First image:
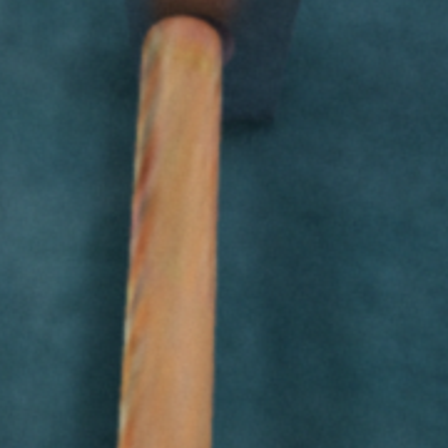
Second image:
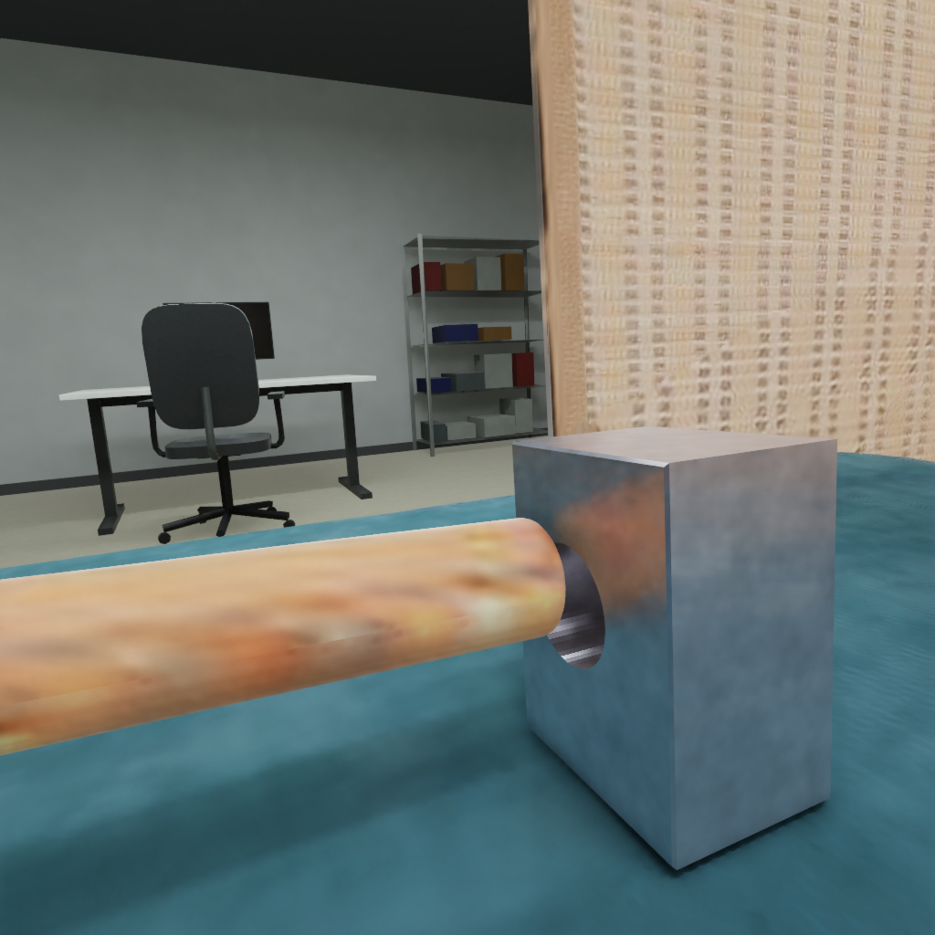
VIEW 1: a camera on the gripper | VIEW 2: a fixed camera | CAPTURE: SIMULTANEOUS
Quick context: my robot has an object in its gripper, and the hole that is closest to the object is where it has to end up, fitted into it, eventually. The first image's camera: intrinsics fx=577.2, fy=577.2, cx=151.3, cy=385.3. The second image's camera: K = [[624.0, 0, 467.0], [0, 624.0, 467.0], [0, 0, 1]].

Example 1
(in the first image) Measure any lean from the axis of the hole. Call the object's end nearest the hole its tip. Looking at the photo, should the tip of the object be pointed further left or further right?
It should be pointed further right.
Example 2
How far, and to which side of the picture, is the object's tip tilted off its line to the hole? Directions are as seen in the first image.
3° to the left
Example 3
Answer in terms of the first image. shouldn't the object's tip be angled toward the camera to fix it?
yes
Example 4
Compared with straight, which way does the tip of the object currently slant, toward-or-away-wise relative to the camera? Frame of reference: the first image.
Away from the camera
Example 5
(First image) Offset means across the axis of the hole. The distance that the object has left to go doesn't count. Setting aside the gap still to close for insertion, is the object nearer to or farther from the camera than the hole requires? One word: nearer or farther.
nearer
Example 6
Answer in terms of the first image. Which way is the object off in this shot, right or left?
It's off to the left.
